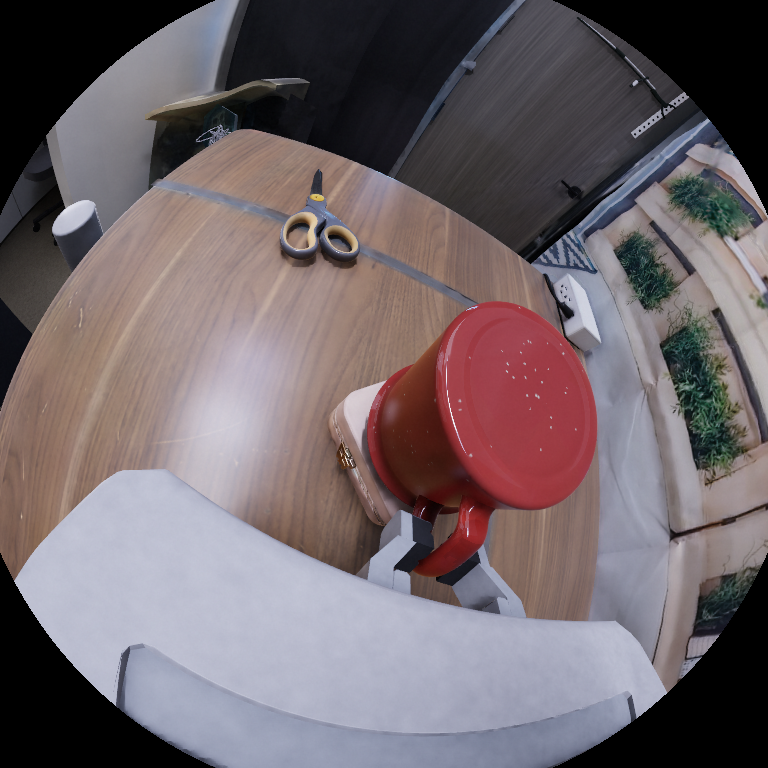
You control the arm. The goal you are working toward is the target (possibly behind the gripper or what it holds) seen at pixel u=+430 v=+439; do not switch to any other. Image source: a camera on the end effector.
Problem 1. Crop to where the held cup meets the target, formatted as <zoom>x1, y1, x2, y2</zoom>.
<zoom>230, 300, 610, 680</zoom>
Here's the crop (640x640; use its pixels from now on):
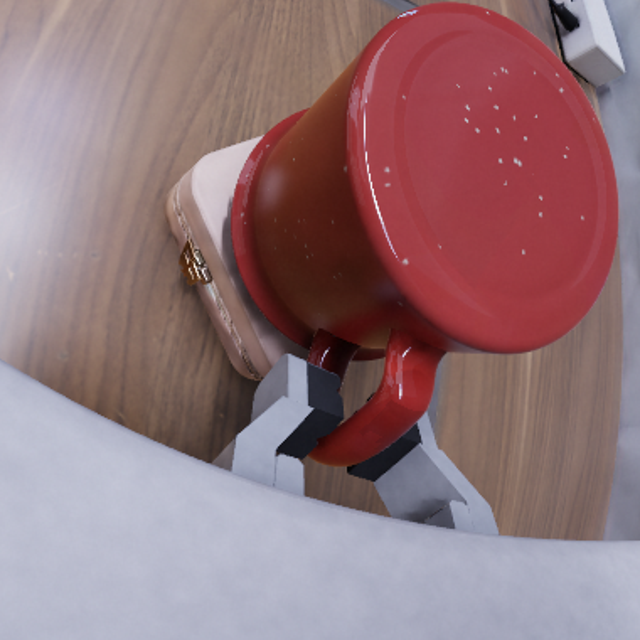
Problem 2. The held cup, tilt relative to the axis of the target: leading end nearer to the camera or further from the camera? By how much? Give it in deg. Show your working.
Leading end at x=359, y=227
50 mm back along its center line: x=442, y=193
If it were straight, that would be at x=464, y=189
The difference has a component of 20.1 px nearer to the camera
At about 2.35 px/mm, that's 20.1 / 2.35 = 8.6 mm
Its back end leans asin(8.6 / 50) = 10° that way, so its leading end points further from the camera
Final answer: 10° further
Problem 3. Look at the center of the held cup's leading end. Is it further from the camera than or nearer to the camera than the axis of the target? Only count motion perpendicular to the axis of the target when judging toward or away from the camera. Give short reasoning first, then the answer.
Leading end at x=359, y=227, target at x=337, y=234
Gap along the axis ≈ 26.8 mm
Pushed straight on, it lands at x=320, y=241
Its miss has a component of 18.4 px nearer to the camera
Scale that way ≈ 2.05 px/mm
Offset = 18.4 / 2.05 = 9.0 mm
Final answer: nearer
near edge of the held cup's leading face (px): x=236, y=268
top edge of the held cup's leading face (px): x=316, y=107
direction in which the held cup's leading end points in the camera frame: [-0.26, 0.33, 0.91]
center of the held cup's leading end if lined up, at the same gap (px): x=377, y=220
